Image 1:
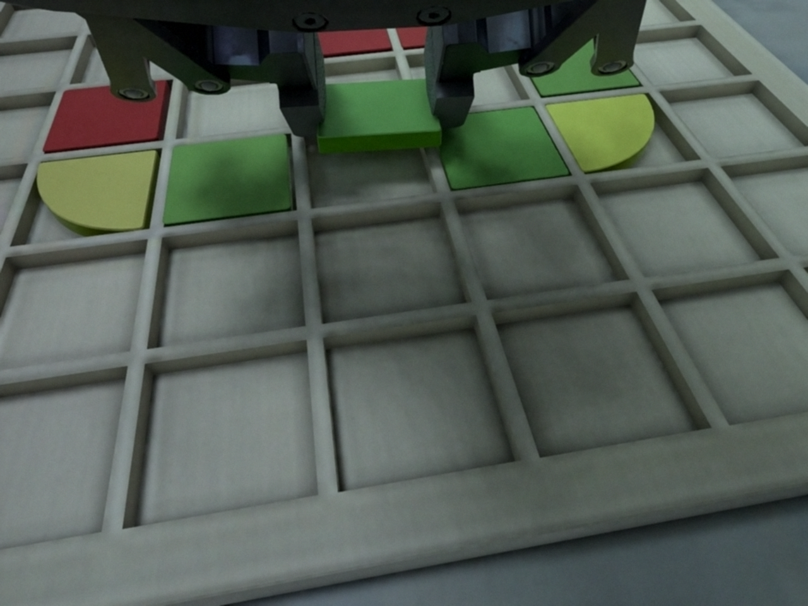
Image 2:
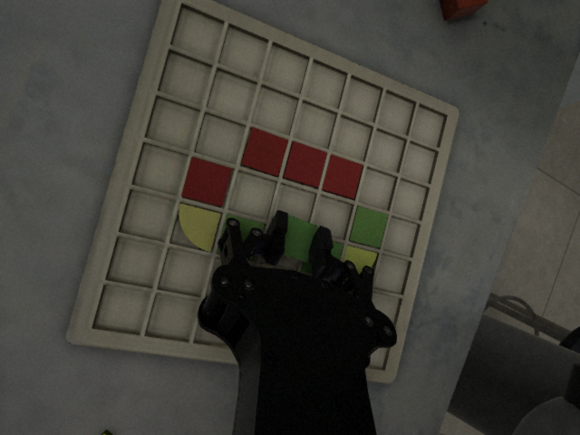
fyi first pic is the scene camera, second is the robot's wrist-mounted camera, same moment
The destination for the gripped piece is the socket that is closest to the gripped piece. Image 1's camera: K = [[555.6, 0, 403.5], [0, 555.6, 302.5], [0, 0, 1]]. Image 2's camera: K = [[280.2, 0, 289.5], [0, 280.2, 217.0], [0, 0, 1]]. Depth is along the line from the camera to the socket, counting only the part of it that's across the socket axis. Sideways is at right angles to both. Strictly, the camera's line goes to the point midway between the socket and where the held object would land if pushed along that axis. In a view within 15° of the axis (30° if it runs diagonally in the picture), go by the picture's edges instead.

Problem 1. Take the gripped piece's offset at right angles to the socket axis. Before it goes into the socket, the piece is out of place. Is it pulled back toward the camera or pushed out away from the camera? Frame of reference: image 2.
Pushed out
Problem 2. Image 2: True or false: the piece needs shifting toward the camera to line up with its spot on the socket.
True
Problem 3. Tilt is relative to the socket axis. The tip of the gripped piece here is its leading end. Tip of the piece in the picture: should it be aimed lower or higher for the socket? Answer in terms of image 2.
higher
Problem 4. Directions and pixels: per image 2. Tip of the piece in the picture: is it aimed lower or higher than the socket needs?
lower
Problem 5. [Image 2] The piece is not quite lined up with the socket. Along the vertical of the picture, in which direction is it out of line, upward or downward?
Upward
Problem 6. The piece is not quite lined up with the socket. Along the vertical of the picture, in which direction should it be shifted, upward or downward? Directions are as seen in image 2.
Downward
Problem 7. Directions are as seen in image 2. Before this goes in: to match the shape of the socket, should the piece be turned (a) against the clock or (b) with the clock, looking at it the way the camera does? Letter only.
a
